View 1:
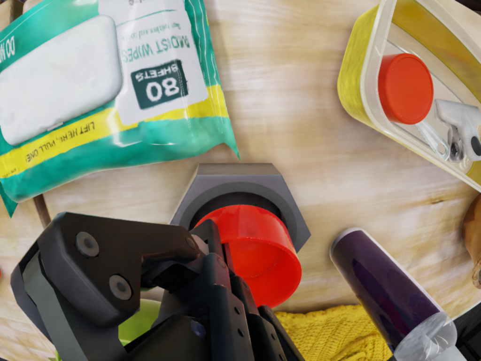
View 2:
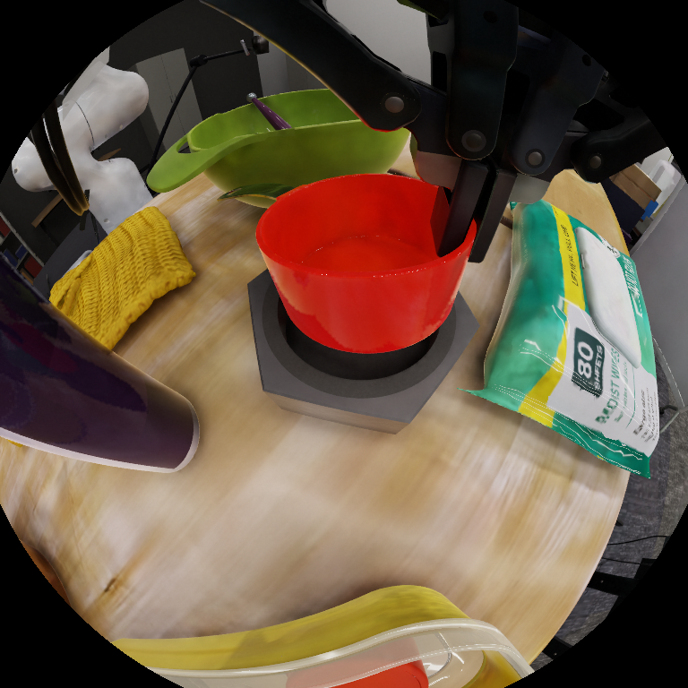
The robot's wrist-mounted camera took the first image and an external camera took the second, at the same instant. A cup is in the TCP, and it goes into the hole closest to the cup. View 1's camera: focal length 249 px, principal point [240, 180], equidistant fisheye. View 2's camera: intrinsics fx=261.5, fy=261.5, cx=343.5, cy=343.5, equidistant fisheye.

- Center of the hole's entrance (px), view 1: [238, 239]
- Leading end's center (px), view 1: [239, 245]
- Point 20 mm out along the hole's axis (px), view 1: [240, 253]
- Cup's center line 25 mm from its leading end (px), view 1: [241, 271]
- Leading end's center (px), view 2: [368, 283]
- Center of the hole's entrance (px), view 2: [360, 300]
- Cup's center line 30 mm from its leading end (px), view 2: [365, 220]
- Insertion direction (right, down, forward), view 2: [0.01, 0.46, 0.89]
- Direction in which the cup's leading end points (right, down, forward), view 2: [0.10, 0.57, 0.82]
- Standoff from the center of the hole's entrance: 14 mm
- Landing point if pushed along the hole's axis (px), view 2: [366, 303]
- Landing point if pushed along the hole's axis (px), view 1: [237, 235]
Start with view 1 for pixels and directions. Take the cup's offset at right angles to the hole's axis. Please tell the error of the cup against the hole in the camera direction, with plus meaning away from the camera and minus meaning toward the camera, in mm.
-3 mm
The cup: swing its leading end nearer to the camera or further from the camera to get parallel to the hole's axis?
Further
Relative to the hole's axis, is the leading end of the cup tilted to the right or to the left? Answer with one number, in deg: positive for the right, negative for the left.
3
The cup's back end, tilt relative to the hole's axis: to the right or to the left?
Left
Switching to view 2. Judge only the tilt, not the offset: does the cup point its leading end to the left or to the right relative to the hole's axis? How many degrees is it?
Right, 6°
